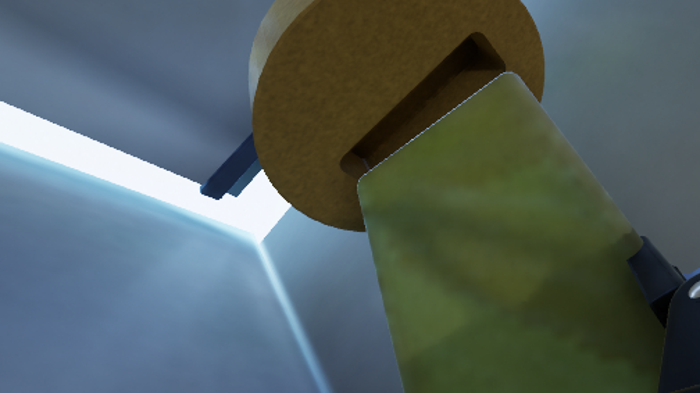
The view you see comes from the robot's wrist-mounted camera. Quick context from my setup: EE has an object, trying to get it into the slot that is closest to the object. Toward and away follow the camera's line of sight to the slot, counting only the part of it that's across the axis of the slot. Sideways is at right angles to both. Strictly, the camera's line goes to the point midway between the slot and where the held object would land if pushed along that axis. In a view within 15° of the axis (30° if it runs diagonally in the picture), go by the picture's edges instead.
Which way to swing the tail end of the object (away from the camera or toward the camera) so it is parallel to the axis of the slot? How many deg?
10 degrees toward
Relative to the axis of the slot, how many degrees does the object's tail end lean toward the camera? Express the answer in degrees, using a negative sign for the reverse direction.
-10
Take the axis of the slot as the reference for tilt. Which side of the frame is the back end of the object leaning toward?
Left
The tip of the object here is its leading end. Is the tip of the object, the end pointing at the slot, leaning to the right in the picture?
Yes
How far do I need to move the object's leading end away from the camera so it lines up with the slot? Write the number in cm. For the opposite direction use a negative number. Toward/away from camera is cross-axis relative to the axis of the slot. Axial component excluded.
-0.5
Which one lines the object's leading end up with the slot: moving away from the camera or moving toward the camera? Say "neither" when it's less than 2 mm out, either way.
toward
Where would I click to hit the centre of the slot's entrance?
(429, 113)
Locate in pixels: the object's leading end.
(445, 135)
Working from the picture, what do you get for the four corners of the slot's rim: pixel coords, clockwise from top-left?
(333, 165), (477, 26), (509, 69), (383, 195)
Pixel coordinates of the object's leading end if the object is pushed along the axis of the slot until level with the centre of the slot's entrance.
(434, 122)
